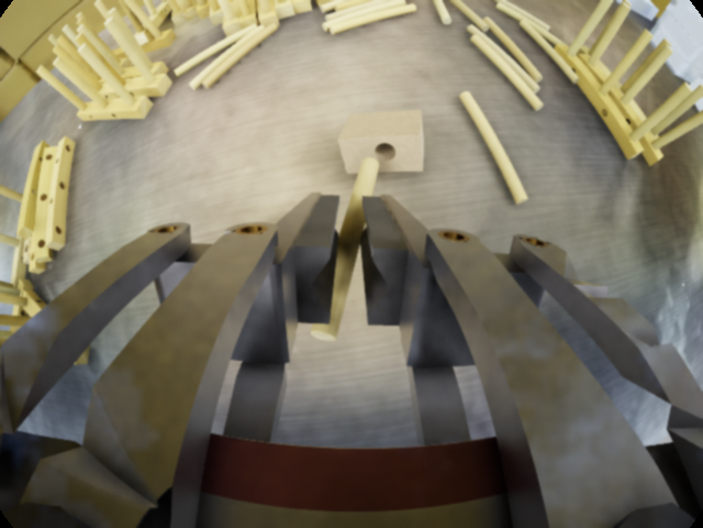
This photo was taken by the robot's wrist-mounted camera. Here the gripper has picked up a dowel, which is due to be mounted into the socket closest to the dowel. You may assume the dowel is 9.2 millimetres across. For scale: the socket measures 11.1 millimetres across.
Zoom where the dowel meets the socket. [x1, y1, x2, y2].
[320, 130, 430, 240]
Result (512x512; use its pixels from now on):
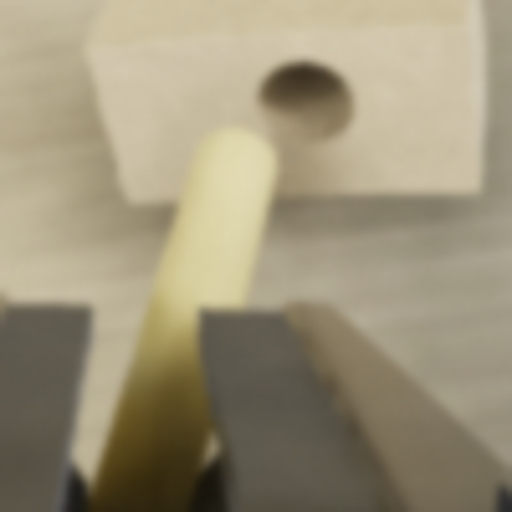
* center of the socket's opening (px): (306, 103)
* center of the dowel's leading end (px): (237, 159)
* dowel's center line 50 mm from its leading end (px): (140, 506)
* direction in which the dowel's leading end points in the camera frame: [0.21, -0.83, 0.52]
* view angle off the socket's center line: 33 degrees
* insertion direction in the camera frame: [0.20, -0.80, 0.57]
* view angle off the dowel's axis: 39 degrees
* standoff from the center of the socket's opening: 9 mm
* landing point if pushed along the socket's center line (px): (249, 115)
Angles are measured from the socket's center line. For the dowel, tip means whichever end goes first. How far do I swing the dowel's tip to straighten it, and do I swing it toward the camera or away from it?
4°, away from the camera
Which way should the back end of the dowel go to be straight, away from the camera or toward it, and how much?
Toward the camera, 4 degrees.
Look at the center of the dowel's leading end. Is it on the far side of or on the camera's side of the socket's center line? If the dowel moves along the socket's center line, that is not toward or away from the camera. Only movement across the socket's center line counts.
far side
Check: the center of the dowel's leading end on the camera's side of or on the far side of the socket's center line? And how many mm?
far side, 4 mm
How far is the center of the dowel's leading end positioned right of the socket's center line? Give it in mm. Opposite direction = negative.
-6
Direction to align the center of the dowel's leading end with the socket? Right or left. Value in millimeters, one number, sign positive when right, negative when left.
6
